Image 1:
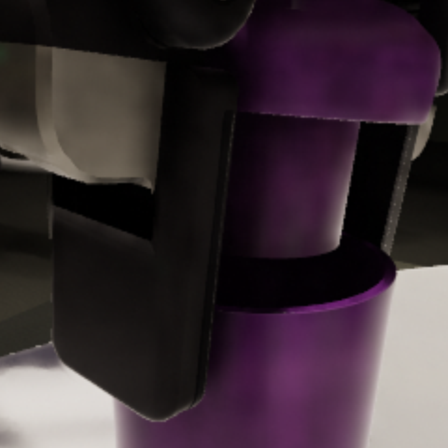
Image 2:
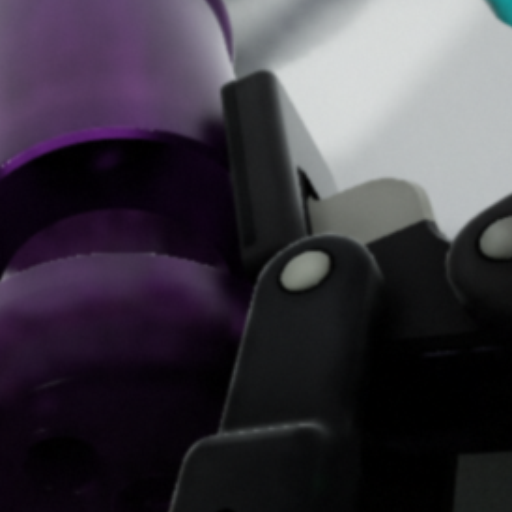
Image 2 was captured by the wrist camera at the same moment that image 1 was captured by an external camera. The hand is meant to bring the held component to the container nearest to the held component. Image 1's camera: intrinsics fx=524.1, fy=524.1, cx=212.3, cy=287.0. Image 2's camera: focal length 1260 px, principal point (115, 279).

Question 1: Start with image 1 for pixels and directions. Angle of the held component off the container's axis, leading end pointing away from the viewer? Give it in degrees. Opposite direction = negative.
-2.0
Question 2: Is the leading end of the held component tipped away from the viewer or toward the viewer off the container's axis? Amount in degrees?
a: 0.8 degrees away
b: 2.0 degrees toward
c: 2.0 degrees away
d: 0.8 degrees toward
b
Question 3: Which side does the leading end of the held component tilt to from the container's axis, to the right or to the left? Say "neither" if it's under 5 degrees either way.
neither
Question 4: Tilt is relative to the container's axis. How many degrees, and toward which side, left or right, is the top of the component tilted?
3.5 degrees, right
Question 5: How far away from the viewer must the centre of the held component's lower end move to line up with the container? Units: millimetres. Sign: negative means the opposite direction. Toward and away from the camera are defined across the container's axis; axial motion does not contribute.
-2.0
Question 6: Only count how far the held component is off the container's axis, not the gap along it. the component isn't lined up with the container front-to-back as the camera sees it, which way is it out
back, away from the camera
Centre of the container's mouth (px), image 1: (248, 252)
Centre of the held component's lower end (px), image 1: (242, 228)
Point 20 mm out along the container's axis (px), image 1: (255, 112)
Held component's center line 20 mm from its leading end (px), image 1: (257, 88)
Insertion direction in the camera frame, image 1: [-0.02, 0.92, 0.38]
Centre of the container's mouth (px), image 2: (113, 272)
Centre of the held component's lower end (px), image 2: (116, 302)
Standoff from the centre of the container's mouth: 3.1 mm
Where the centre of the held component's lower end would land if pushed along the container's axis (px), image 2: (114, 286)
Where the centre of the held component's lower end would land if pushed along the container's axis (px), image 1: (241, 248)
